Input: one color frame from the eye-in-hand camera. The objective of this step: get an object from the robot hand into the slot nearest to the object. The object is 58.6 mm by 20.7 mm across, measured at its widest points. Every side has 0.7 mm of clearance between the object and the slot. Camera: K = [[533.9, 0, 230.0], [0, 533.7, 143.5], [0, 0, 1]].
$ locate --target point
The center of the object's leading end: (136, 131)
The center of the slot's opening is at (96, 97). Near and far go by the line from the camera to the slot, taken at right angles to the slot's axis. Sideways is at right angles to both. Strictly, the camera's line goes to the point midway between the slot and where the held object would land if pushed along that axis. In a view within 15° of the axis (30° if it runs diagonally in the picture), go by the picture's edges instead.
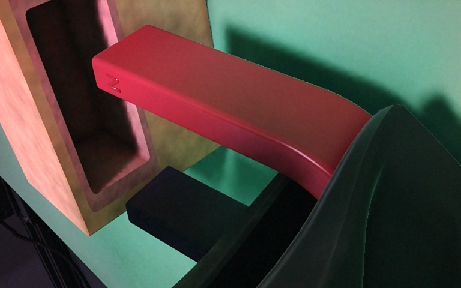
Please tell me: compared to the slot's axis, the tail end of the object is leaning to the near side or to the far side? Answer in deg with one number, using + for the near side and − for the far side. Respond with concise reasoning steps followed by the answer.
If it were straight, the object would be seen about 42° from end-on
It's seen about 54° from end-on
Its tail end leans 54 - 42 = 12° to the far side, so its leading end points to the near side
Answer: -12
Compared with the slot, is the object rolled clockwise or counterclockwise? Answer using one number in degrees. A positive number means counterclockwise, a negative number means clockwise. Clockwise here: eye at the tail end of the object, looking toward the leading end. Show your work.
Across its leading end, its midline runs from (110, 151) to (160, 112)
Matched to the slot, that would run from (110, 151) to (160, 111)
So it's rolled about 1° clockwise
Answer: -1
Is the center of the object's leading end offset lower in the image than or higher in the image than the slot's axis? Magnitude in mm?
lower, 2.4 mm
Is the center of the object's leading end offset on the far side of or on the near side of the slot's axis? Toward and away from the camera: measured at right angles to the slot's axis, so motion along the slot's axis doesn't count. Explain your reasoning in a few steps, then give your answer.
Leading end at (136, 131), slot at (96, 97)
Gap along the axis ≈ 11.4 mm
Pushed straight in, it lands at (114, 117)
Its miss has a component of 25.4 px to the far side
Scale that way ≈ 2.81 px/mm
Offset = 25.4 / 2.81 = 9.0 mm
Answer: far side
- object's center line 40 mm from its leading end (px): (255, 189)
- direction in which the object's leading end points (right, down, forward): [-0.81, -0.37, 0.45]
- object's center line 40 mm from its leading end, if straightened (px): (236, 191)
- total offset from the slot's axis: 9.3 mm
